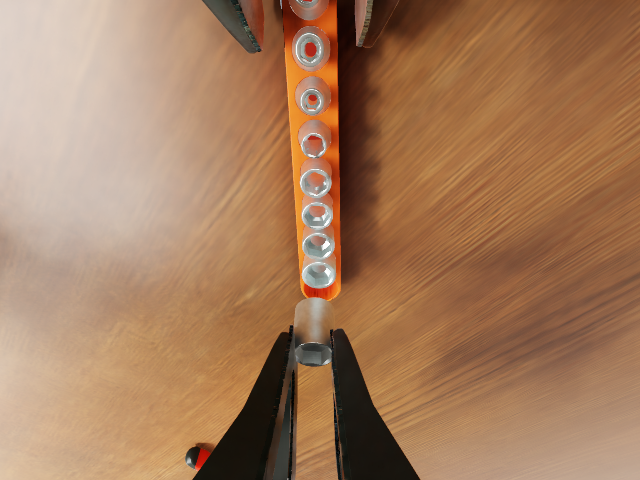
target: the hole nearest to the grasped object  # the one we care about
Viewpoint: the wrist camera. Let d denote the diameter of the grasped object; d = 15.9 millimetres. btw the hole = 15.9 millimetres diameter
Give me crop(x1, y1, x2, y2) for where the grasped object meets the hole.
crop(250, 230, 390, 370)
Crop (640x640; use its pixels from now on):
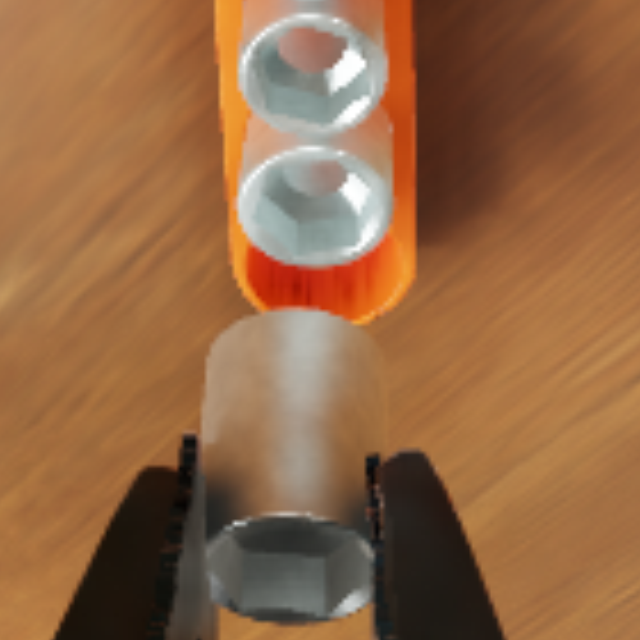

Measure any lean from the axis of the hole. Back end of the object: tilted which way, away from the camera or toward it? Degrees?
Away from the camera, 5°

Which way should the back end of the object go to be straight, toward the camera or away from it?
Toward the camera, by 5°.

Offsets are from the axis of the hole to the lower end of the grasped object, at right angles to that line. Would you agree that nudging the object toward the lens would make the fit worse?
Yes
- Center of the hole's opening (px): (324, 268)
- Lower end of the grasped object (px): (296, 364)
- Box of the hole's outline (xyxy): [246, 207, 402, 324]
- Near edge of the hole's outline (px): (326, 206)
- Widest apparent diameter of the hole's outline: 156 px
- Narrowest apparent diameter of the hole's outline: 117 px
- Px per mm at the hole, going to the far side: 7.4
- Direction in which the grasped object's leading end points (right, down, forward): [0.01, -0.61, 0.79]
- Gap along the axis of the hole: 18.0 mm
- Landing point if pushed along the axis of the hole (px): (301, 232)
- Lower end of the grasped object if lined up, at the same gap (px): (322, 401)
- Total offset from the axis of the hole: 5.3 mm
